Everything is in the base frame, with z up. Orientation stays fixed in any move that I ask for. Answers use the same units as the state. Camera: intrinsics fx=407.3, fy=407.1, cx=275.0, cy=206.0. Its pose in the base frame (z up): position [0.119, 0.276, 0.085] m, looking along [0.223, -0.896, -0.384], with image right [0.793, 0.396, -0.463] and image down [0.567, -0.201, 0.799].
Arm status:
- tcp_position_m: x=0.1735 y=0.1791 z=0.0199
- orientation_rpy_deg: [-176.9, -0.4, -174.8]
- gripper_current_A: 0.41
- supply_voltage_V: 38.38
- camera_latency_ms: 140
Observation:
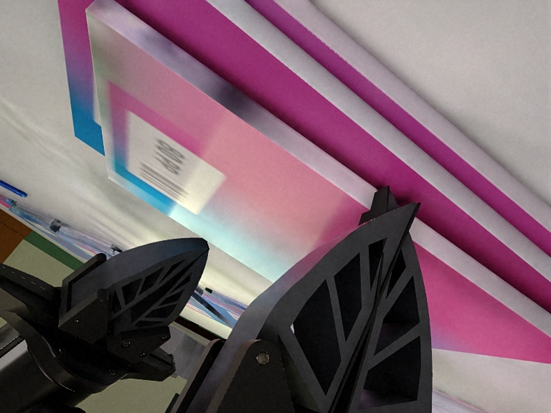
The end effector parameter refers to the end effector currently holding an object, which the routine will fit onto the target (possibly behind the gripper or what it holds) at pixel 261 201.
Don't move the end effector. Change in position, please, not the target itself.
x=0.0000 y=0.0000 z=0.0000

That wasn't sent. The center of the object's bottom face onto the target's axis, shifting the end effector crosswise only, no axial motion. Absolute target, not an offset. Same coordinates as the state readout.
x=0.1509 y=0.1866 z=0.0199
